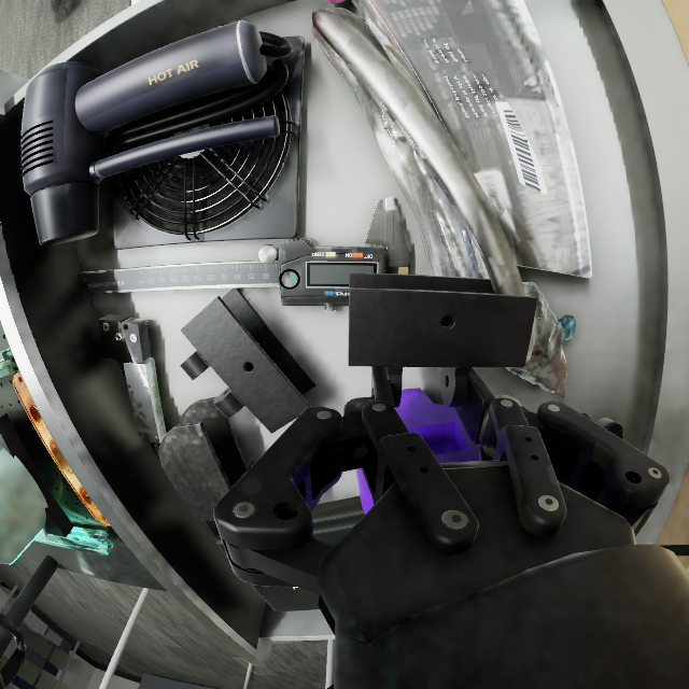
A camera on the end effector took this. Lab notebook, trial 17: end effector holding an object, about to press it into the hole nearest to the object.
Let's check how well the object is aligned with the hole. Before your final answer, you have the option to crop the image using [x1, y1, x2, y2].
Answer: [280, 230, 570, 520]
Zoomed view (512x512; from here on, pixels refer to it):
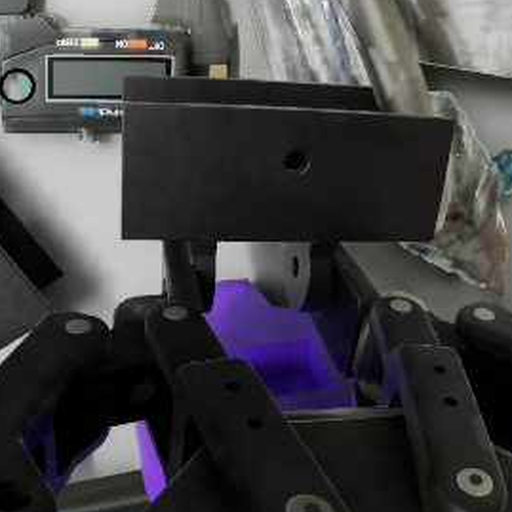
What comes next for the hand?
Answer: Swing the object's back end 9° left, pivoting on its leading end. Shift the object 2.0 mm right. Then push it straight in.
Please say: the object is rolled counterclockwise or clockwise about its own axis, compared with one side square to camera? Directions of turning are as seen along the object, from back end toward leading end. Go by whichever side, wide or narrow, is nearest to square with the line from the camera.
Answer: counterclockwise
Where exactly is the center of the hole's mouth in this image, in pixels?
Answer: (258, 370)
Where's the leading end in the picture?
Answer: (248, 306)
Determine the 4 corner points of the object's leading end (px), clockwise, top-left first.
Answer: (179, 295), (306, 294), (317, 317), (183, 318)
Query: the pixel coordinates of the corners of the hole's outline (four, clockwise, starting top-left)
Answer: (188, 355), (310, 337), (334, 386), (196, 407)
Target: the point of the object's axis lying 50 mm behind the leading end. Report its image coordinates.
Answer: (268, 124)
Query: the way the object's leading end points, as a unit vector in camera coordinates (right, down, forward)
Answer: [-0.02, 0.93, 0.38]
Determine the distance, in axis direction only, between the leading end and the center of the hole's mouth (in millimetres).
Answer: 21.2 mm
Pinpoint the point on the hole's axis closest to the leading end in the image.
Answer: (255, 306)
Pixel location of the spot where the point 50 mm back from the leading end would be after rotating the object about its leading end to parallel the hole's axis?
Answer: (234, 123)
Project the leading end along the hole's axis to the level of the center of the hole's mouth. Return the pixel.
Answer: (251, 370)
